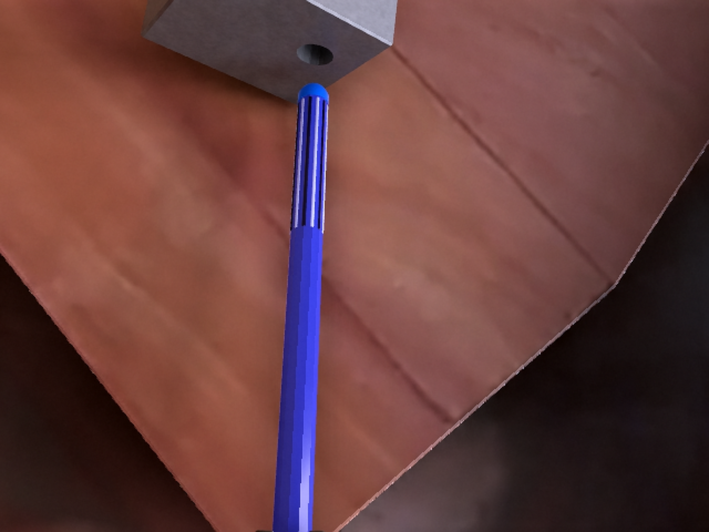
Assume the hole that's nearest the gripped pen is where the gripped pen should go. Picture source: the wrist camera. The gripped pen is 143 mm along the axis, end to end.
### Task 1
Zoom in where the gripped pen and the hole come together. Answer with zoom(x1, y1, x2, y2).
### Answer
zoom(190, 30, 400, 240)
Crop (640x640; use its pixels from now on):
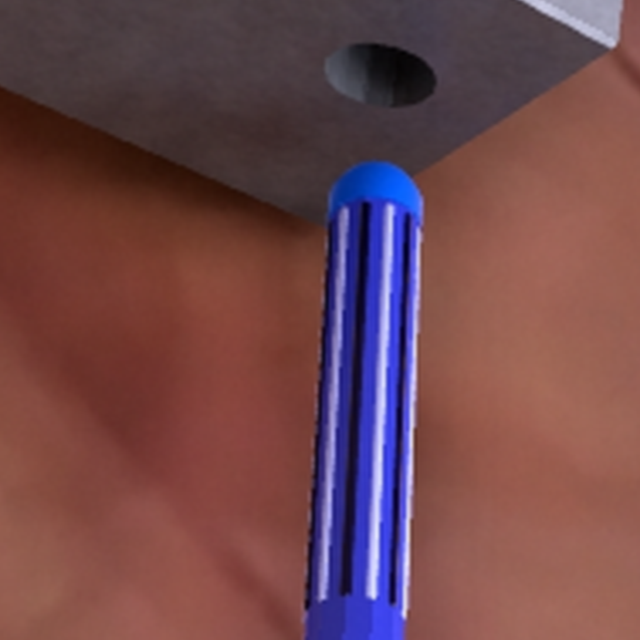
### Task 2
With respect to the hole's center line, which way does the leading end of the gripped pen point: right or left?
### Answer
Left
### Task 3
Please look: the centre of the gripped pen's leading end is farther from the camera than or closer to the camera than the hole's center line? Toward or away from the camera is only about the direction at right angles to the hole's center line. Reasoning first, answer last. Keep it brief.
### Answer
Leading end at (376, 184), hole at (380, 76)
Gap along the axis ≈ 6.4 mm
Pushed straight in, it lands at (386, 108)
Its miss has a component of 30.8 px farther from the camera
Scale that way ≈ 7.41 px/mm
Offset = 30.8 / 7.41 = 4.2 mm
So: Farther
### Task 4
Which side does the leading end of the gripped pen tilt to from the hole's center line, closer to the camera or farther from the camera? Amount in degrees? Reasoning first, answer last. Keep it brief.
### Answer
If it were straight, the gripped pen would be seen about 61° from end-on
It's seen about 49° from end-on
Its tail end leans 61 - 49 = 12° closer to the camera, so its leading end points farther from the camera
So: Farther, 12°
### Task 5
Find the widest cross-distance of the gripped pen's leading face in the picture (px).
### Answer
93 px
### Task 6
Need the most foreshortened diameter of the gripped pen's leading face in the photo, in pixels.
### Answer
62 px
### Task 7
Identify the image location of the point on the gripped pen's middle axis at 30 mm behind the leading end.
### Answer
(359, 530)
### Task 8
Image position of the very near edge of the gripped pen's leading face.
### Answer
(380, 152)
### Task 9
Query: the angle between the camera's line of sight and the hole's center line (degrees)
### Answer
58°
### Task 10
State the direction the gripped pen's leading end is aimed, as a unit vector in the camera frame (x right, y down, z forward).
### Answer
[0.01, -0.89, 0.46]
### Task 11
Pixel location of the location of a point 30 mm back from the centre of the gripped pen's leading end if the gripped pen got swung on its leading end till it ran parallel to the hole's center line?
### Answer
(323, 566)
